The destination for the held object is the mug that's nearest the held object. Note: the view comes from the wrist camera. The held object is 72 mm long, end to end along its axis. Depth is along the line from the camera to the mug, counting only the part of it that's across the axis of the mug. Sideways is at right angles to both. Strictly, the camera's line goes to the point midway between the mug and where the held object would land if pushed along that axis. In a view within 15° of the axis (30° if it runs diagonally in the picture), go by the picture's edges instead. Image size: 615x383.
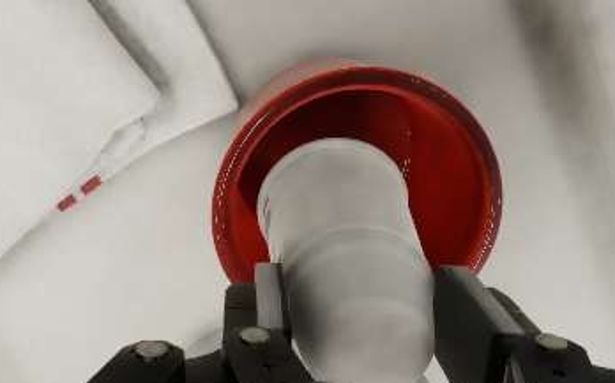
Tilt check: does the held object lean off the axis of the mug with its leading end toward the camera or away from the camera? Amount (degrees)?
toward, 7°
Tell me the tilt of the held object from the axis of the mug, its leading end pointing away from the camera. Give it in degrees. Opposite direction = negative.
-7
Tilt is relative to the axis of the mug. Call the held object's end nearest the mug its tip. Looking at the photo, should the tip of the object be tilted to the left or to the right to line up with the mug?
To the left.
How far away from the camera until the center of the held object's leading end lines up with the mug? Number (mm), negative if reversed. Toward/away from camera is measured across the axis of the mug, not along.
8.3
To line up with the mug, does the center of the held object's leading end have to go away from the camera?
yes
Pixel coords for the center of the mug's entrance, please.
(354, 216)
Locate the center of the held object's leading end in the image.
(331, 206)
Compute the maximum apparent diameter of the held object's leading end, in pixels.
151 px
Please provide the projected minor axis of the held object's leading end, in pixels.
129 px
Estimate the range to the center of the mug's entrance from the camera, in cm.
22.1 cm
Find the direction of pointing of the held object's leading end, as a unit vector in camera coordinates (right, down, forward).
[0.03, -0.51, 0.86]
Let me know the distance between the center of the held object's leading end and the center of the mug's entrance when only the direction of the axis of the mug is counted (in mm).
4.5 mm
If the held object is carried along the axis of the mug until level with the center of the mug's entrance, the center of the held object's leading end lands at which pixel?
(329, 201)
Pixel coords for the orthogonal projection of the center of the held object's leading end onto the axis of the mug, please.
(357, 221)
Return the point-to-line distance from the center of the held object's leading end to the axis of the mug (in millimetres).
9.6 mm
